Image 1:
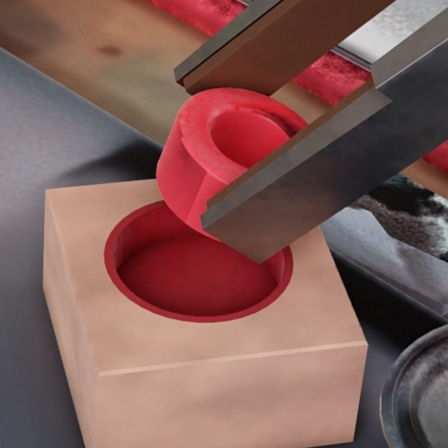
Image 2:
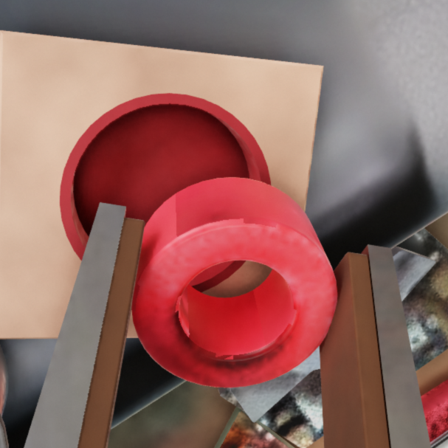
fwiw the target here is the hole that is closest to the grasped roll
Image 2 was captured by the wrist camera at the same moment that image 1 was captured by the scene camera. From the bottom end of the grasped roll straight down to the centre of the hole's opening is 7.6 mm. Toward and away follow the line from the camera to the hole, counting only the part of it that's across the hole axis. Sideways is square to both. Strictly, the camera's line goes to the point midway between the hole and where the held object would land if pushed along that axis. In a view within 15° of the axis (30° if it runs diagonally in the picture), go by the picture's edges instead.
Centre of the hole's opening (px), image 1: (199, 258)
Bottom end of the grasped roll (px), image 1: (228, 193)
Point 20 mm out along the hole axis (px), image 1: (205, 180)
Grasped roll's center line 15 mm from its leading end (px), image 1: (252, 139)
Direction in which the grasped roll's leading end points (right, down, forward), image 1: [-0.33, 0.69, 0.64]
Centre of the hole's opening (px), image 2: (169, 200)
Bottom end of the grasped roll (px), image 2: (227, 257)
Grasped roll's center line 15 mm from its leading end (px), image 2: (236, 310)
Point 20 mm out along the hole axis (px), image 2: (185, 231)
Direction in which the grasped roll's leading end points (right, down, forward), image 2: [-0.10, -0.42, 0.90]
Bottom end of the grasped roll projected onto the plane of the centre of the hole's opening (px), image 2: (218, 243)
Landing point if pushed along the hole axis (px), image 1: (225, 222)

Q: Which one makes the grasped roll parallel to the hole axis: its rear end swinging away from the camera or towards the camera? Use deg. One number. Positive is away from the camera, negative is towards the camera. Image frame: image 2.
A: -8

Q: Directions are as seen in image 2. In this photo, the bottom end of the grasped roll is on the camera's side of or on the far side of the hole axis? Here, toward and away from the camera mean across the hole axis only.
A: Far side

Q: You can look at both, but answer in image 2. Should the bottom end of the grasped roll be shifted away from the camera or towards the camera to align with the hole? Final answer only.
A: Towards

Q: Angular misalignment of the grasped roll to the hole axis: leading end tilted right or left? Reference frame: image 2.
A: Right

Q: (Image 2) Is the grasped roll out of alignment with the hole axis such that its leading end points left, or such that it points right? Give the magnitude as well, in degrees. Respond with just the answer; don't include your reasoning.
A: Right, 12°

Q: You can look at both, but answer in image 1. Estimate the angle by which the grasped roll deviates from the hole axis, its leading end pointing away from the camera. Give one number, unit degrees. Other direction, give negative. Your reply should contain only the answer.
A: 1
